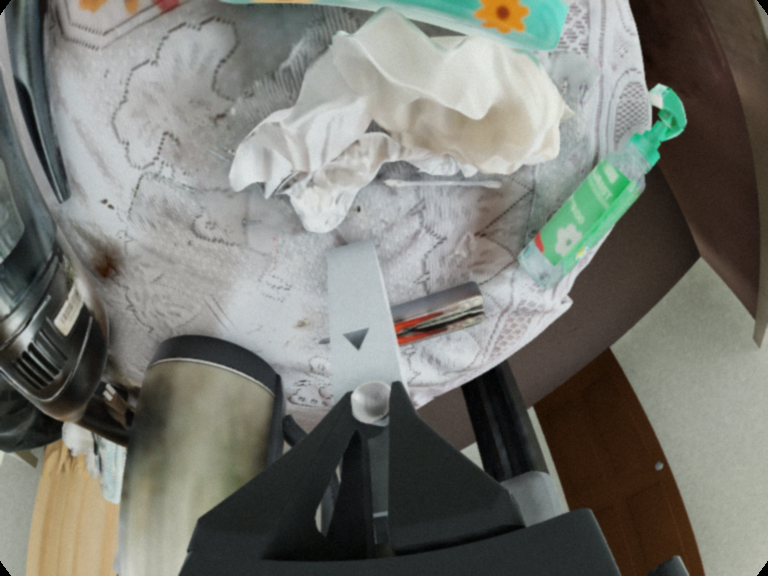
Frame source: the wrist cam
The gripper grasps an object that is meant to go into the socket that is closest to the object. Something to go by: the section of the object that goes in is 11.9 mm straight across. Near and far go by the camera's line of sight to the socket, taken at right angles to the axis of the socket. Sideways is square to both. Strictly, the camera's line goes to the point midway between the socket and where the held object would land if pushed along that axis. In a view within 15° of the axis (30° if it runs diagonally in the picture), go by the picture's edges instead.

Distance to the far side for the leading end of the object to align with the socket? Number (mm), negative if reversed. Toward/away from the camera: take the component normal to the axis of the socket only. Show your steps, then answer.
Leading end at (384, 419), socket at (367, 420)
Gap along the axis ≈ 0.6 mm
Pushed straight in, it lands at (384, 420)
Its miss has a component of 8.5 px to the near side
Scale that way ≈ 2.27 px/mm
Offset = 8.5 / 2.27 = 3.7 mm
Answer: +3.7
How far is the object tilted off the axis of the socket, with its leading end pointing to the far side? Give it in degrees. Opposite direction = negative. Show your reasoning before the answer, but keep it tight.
If it were straight, the object would be seen about 26° from end-on
It's seen about 23° from end-on
Its back end leans 26 - 23 = 3° to the near side, so its leading end points to the far side
Answer: +3
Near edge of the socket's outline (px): (377, 436)
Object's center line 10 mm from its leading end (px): (378, 410)
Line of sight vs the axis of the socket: 27°
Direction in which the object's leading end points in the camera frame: [0.21, 0.67, 0.71]
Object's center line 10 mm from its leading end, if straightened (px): (378, 409)
